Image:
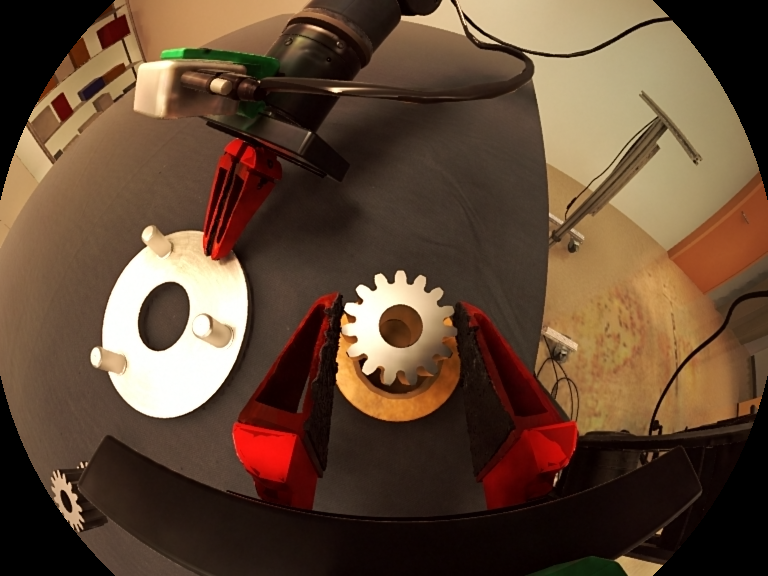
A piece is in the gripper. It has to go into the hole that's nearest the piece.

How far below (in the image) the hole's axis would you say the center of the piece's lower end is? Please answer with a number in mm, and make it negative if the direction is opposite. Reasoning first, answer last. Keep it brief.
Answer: Bottom at [394, 336], hole at [398, 352]
Gap along the axis ≈ 24.7 mm
Pushed straight in, it lands at [387, 347]
Its miss has a component of 5.6 px up in the image
Scale that way ≈ 1.85 px/mm
Offset = 5.6 / 1.85 = 3.0 mm
=> -3.0
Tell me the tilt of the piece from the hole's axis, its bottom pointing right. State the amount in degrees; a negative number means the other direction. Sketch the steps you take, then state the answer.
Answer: Bottom at [394, 336]
20 mm back along its center line: [399, 328]
If it were straight, that would be at [401, 323]
The difference has a component of 2.5 px left
At about 2.67 px/mm, that's 2.5 / 2.67 = 0.9 mm
Its tail end leans asin(0.9 / 20) = 3° that way, so its bottom points right
=> 3
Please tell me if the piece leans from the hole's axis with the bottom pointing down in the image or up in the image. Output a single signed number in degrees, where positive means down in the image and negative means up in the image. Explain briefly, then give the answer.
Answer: Bottom at [394, 336]
20 mm back along its center line: [399, 328]
If it were straight, that would be at [401, 323]
The difference has a component of 5.2 px down in the image
At about 2.59 px/mm, that's 5.2 / 2.59 = 2.0 mm
Its tail end leans asin(2.0 / 20) = 6° that way, so its bottom points up in the image
=> -6
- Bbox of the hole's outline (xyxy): [357, 314, 438, 393]
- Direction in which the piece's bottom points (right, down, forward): [-0.06, 0.31, 0.95]
